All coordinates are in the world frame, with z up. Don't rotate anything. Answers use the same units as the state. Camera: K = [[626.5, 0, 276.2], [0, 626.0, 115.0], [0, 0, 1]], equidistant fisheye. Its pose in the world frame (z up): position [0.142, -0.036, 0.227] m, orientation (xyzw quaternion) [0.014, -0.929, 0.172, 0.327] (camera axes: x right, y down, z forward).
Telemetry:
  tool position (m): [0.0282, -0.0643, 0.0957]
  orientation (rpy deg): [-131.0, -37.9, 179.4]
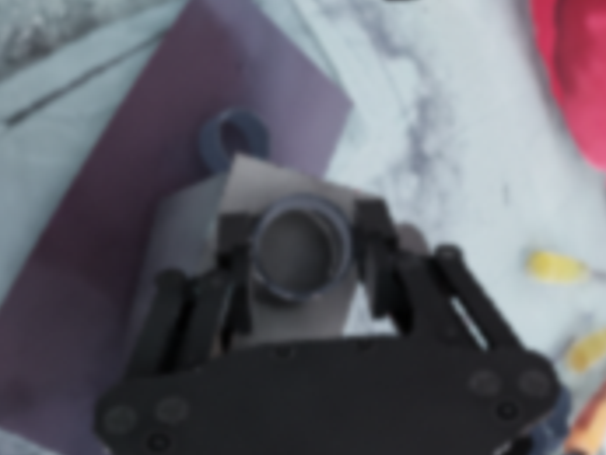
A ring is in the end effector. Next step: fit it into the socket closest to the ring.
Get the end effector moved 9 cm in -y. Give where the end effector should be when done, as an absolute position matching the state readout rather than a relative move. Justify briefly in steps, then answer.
Now at [0.0282, -0.0643, 0.0957]
Move by [0.0000, -0.0900, 0.0000]
x: 0.0282 + 0.0000 = 0.0282
y: -0.0643 - 0.0900 = -0.1543
z: 0.0957 + 0.0000 = 0.0957
Answer: [0.0282, -0.1543, 0.0957]
